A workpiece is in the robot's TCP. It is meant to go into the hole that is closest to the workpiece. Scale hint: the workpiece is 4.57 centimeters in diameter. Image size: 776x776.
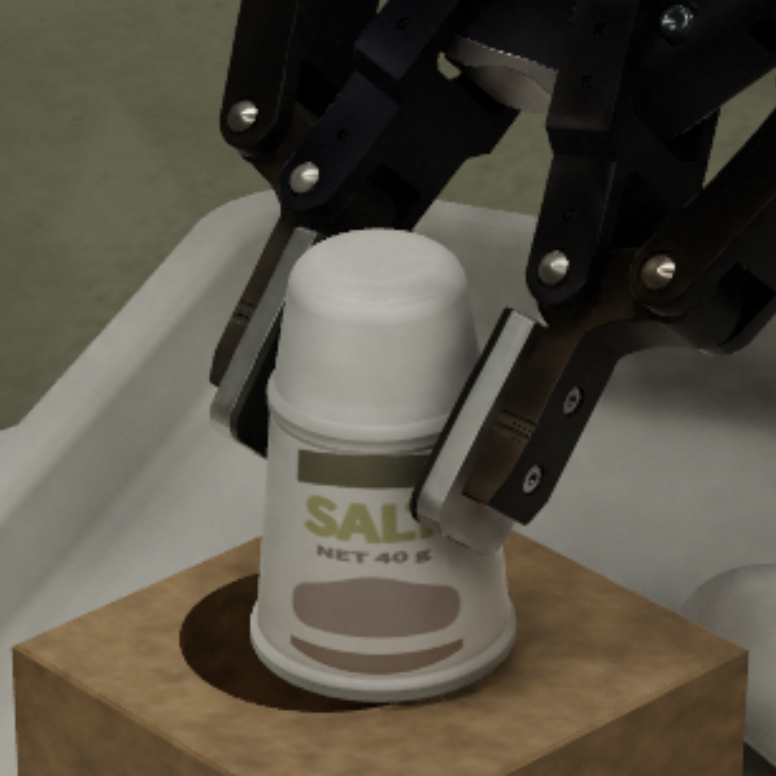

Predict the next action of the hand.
Shift the workpiece 10.3 mm left. Then push it straight in.
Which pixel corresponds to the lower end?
(383, 632)
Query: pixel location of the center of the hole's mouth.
(323, 636)
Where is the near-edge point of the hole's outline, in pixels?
(322, 712)
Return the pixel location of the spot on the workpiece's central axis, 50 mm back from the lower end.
(378, 375)
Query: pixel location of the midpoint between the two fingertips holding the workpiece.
(346, 494)
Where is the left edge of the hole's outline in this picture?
(179, 636)
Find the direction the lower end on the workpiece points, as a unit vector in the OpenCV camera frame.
[0.02, 0.85, 0.53]
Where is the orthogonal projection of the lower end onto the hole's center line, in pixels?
(323, 629)
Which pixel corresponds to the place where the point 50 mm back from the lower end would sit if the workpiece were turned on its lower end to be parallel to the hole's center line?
(384, 372)
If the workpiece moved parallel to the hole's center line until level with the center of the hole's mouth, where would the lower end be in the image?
(383, 639)
